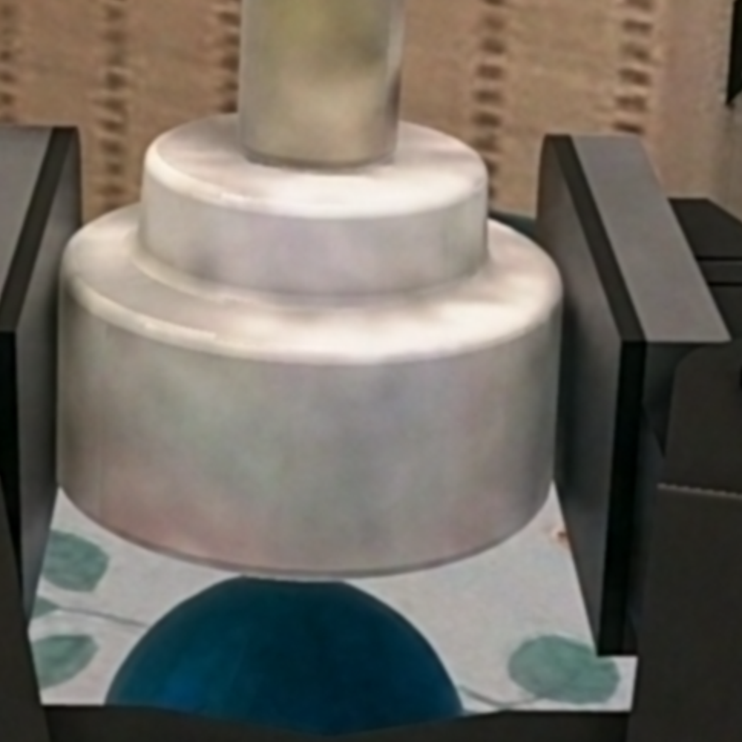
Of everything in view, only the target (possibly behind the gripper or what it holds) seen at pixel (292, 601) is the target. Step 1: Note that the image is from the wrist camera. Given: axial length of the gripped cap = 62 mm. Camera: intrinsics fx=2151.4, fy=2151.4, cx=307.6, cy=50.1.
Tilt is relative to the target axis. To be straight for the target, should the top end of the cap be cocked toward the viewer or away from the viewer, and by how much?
Toward the viewer, 4°
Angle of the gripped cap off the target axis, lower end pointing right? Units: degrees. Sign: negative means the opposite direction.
0
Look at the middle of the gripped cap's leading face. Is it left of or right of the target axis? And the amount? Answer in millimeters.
0 mm
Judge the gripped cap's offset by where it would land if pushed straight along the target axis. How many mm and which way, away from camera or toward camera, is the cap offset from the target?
4 mm toward the camera.
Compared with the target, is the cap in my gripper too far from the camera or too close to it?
It's too close to the camera.
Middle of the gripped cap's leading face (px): [301, 470]
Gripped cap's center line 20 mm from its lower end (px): [314, 207]
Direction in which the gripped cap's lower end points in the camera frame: [-0.05, 0.97, 0.23]
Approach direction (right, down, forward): [-0.05, 0.95, 0.30]
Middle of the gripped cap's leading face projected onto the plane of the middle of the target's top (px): [292, 633]
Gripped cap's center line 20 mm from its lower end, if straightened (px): [315, 214]
